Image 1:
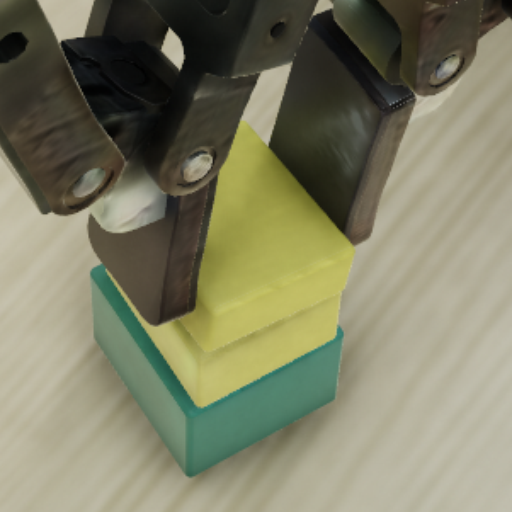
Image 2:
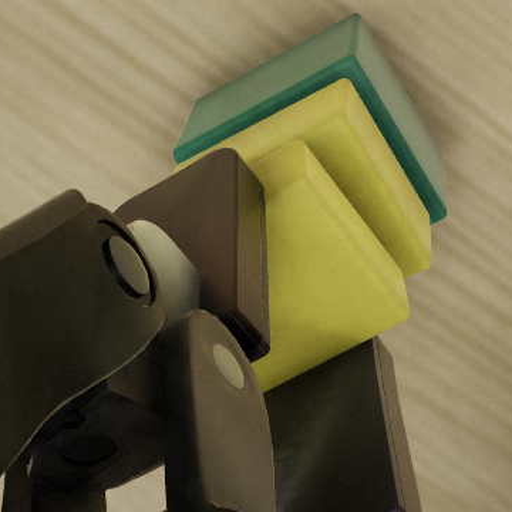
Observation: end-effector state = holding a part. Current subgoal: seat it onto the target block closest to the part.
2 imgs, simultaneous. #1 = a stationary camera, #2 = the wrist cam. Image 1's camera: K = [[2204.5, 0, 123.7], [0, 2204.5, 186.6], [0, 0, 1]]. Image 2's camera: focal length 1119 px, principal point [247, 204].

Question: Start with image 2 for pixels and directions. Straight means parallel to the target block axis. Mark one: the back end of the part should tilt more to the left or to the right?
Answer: left

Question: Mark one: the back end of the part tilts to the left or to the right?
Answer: right

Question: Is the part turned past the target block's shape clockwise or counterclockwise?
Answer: counterclockwise

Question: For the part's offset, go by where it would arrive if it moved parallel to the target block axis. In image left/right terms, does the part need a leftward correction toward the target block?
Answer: No

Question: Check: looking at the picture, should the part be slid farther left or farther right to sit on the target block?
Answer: Farther right

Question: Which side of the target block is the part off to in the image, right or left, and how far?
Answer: Left, 5 mm

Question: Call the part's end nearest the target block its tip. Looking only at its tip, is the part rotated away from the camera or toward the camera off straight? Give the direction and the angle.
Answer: Toward the camera, 6°

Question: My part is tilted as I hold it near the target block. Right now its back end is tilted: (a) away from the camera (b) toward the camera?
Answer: a

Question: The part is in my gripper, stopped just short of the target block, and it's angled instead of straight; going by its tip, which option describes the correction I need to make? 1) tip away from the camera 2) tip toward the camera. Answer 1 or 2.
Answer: 1
